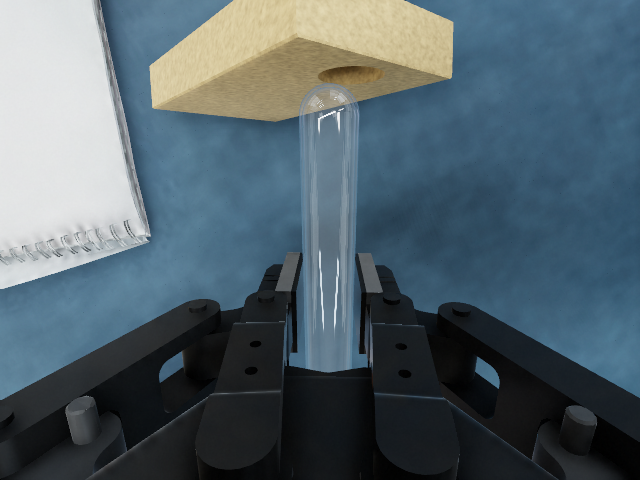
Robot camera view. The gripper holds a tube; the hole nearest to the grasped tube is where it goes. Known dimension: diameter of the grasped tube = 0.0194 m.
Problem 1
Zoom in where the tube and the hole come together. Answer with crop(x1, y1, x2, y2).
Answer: crop(170, 10, 460, 300)
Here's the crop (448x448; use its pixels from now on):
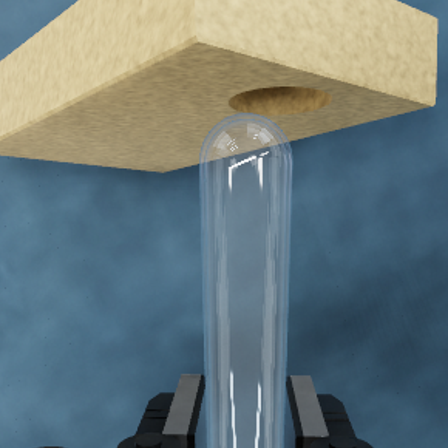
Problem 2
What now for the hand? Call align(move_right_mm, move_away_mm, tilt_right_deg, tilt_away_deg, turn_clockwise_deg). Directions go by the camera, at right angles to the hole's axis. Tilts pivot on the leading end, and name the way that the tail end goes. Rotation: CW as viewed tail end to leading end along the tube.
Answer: align(6.9, 4.2, 1, -16, 0)
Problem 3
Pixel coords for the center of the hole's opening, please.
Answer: (279, 102)
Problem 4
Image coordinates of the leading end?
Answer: (246, 113)
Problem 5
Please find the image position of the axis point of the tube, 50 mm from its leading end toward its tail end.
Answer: (245, 342)
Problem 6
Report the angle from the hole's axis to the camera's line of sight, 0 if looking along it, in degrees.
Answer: 75°
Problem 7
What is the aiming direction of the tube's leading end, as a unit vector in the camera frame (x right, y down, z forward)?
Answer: [-0.01, -0.92, -0.40]
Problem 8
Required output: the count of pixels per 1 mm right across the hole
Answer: 4.9
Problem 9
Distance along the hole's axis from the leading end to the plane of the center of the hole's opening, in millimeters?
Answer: 3.0 mm
